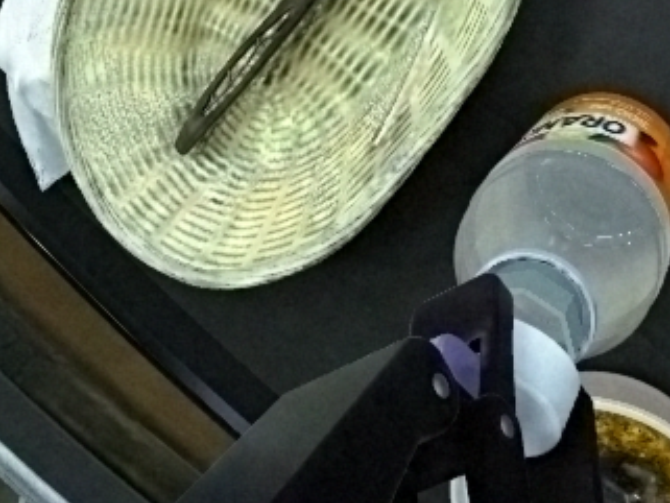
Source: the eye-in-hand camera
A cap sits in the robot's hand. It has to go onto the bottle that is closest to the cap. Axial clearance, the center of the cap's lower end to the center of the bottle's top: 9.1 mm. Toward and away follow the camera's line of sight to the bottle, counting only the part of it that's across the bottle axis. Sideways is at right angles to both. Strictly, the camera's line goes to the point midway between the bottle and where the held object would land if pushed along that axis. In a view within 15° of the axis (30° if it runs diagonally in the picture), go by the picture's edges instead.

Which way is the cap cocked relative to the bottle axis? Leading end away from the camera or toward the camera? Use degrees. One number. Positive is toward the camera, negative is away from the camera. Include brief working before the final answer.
If it were straight, the cap would be seen about 34° from end-on
It's seen about 56° from end-on
Its rear end leans 56 - 34 = 22° away from the camera, so its leading end points toward the camera
Answer: +22
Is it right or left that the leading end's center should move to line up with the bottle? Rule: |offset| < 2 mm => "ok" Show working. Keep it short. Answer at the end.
Leading end at [506, 364], bottle at [514, 343]
Gap along the axis ≈ 9.1 mm
Pushed straight on, it lands at [516, 344]
Its miss has a component of 1.8 px right
Scale that way ≈ 4.36 px/mm
Offset = 1.8 / 4.36 = 0.4 mm
Answer: ok
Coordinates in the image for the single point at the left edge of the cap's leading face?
[436, 331]
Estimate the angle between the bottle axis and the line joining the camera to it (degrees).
32°
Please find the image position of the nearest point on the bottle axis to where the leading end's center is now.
[504, 363]
